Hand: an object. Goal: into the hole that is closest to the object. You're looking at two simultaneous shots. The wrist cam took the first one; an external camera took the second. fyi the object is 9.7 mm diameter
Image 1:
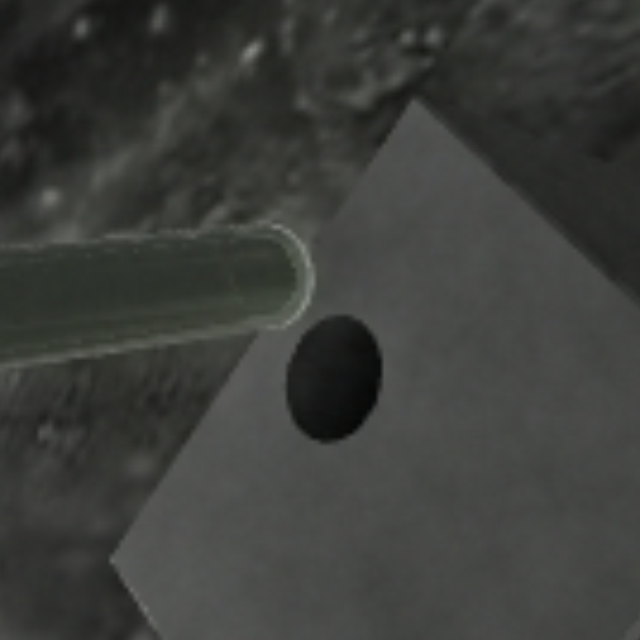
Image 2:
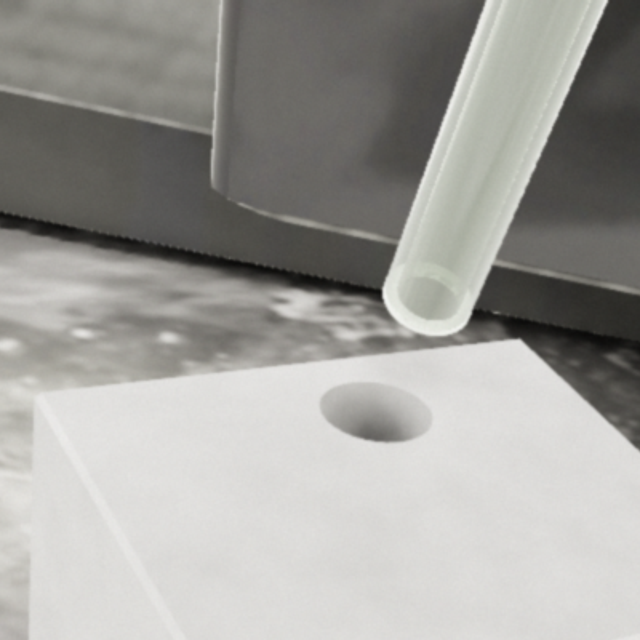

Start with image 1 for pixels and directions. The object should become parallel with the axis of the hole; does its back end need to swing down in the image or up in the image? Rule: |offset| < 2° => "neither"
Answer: Up
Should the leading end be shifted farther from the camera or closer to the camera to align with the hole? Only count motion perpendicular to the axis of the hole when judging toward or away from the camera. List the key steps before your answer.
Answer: Image 1: leading end at (267, 276), hole at (332, 378)
Image 2: leading end at (427, 300), hole at (376, 411)
Let g be the gap along the axis, d the offset away from image 1's camera, and s the offset downward in image 1
s ≈ -7.6 mm
In image 1 it looks 8.0 mm out along the axis: 0.7 g + 0.71 d + 0.02 s = 8.0
In image 2 it looks 3.3 mm across the axis (right is positive): -0.84 d - 0.54 s = 3.3
Solving: g = 10.7 mm, d = 1.0 mm
=> Closer
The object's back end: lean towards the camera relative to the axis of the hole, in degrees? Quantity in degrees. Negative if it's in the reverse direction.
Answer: 17
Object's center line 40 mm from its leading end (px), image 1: (6, 307)
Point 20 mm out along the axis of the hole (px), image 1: (178, 338)
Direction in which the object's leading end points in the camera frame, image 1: [0.66, -0.01, 0.75]
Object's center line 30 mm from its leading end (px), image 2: (512, 86)
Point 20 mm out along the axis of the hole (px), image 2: (405, 242)
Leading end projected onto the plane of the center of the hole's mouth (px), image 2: (411, 385)
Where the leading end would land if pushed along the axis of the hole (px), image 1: (346, 298)
